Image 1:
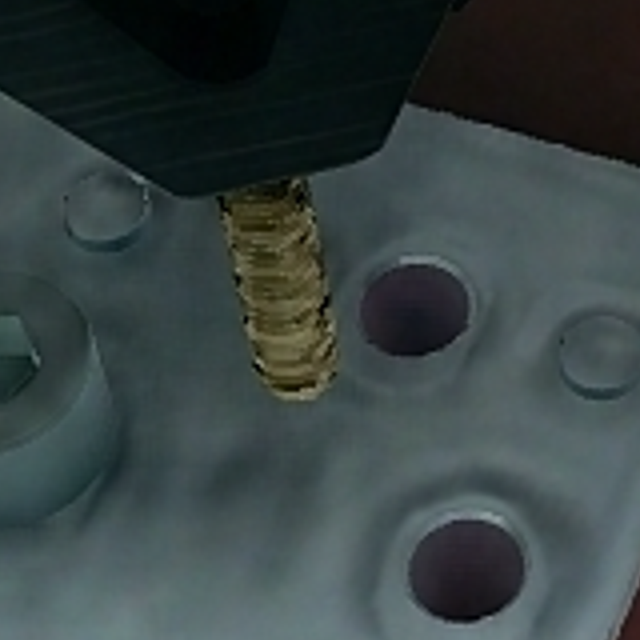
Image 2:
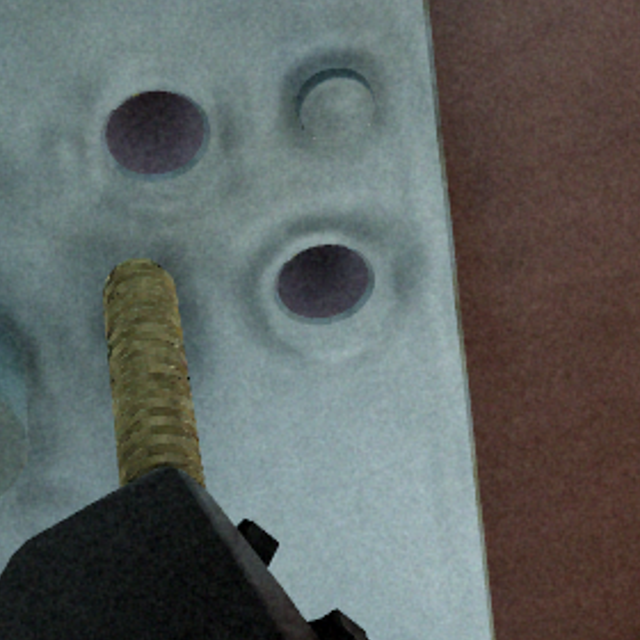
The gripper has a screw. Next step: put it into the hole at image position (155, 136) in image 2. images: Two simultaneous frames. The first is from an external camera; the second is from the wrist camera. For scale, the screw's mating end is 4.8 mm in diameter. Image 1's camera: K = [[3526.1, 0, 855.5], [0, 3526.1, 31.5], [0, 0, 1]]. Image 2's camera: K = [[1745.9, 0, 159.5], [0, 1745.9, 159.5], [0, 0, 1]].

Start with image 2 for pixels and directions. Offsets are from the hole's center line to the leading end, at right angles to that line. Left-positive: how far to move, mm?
-3 mm
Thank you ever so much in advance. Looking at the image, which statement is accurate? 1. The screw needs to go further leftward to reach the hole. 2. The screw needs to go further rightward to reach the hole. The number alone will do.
2
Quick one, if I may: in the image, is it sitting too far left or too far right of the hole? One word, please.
left
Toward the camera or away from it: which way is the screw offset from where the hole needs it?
Away
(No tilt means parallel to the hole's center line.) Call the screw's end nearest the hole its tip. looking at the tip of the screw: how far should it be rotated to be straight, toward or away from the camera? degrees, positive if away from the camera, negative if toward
-2°
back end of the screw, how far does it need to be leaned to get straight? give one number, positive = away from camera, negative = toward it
+2°
